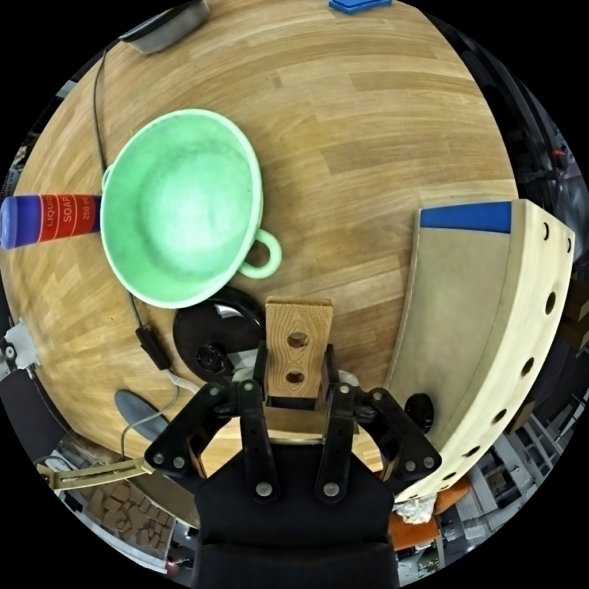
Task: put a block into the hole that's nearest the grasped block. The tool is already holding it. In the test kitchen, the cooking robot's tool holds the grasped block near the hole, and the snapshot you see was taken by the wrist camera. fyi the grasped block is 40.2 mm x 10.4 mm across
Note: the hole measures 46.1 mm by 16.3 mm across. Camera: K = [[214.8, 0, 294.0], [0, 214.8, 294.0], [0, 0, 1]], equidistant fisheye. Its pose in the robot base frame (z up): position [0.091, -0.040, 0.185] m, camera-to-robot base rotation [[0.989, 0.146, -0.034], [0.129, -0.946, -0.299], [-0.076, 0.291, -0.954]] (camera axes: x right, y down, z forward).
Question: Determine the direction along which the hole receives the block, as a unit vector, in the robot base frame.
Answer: [0.08, -1.00, 0.00]

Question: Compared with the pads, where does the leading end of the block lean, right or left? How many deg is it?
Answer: 0°

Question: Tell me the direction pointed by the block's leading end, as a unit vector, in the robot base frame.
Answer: [0.06, -0.98, -0.17]

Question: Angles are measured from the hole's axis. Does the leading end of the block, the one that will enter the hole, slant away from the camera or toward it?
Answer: away

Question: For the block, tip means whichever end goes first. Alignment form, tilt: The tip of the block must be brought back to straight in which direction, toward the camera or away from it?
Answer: The tip must be brought back 10° toward the camera.

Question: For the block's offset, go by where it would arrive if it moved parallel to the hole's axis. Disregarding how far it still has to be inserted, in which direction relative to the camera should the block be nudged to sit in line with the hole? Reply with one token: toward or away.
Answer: away

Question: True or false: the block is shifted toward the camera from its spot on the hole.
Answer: True

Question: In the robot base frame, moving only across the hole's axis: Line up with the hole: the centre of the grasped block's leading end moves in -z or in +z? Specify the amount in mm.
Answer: -z, 17.5 mm

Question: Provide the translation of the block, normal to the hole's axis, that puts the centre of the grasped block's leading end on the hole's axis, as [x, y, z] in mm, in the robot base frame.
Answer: [-0.3, 0.0, -17.5]

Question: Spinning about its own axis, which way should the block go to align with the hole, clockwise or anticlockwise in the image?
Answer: It should go clockwise.

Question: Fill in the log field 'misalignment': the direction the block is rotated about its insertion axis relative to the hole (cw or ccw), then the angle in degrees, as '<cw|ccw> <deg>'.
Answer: ccw 5

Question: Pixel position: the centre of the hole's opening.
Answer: (292, 402)

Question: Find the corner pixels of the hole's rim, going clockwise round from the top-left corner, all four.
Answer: (270, 394), (315, 398), (315, 410), (268, 405)

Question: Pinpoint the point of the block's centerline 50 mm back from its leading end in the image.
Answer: (296, 349)

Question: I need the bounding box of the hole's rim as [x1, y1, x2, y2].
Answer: [268, 394, 315, 410]

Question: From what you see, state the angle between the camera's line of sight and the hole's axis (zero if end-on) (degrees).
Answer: 44°

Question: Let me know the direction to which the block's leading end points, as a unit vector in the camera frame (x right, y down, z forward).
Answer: [-0.05, 0.89, 0.45]

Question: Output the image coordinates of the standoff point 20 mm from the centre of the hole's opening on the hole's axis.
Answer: (293, 388)

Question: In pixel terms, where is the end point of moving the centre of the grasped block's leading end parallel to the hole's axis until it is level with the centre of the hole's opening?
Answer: (291, 415)
